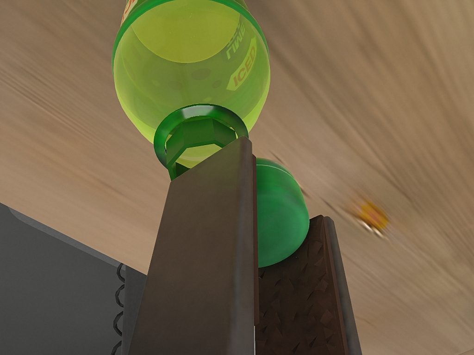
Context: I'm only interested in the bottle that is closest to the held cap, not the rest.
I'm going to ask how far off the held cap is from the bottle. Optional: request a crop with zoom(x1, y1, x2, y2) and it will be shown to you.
zoom(120, 110, 360, 350)
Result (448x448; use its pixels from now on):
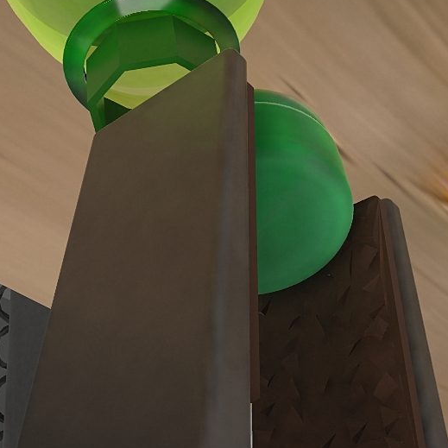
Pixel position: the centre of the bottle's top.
(159, 112)
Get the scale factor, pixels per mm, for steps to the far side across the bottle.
4.4
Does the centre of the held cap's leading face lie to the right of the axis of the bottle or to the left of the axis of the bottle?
Right
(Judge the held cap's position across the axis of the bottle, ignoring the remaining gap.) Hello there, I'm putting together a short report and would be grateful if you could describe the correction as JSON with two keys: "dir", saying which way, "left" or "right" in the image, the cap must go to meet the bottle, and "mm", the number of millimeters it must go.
{"dir": "left", "mm": 11.8}
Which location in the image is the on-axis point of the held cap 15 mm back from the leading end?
(257, 229)
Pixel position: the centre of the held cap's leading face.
(241, 165)
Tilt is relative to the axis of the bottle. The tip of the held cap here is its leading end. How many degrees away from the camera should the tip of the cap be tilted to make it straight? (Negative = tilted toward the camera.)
-7°
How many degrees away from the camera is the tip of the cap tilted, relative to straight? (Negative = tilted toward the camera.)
7°
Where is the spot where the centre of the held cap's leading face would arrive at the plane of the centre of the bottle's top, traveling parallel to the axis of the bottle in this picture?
(228, 104)
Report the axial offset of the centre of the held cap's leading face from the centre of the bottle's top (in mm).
14.6 mm
